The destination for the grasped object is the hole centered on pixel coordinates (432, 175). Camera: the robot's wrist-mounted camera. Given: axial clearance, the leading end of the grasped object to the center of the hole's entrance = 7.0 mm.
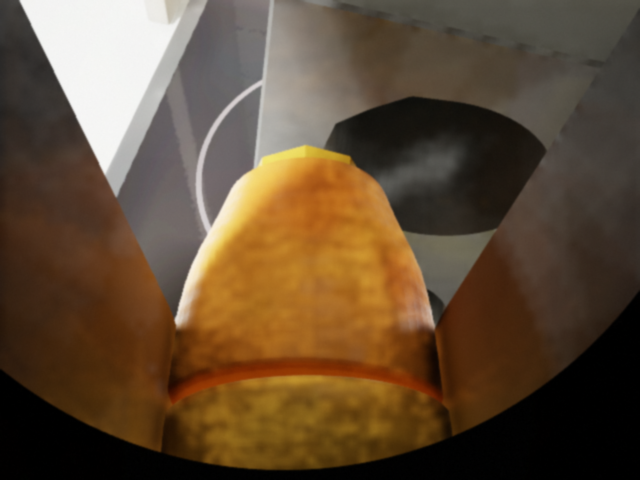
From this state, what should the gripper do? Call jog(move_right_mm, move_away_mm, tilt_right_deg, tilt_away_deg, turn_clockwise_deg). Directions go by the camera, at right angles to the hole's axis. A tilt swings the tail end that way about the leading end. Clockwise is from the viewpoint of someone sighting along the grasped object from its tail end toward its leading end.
jog(20.1, 3.1, -9, 3, 0)
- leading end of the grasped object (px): (307, 182)
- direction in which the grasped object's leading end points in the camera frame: [0.01, -0.85, 0.53]
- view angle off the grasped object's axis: 53°
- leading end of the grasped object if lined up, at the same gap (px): (428, 210)
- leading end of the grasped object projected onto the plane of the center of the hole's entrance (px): (314, 147)
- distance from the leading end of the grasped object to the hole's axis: 20.3 mm
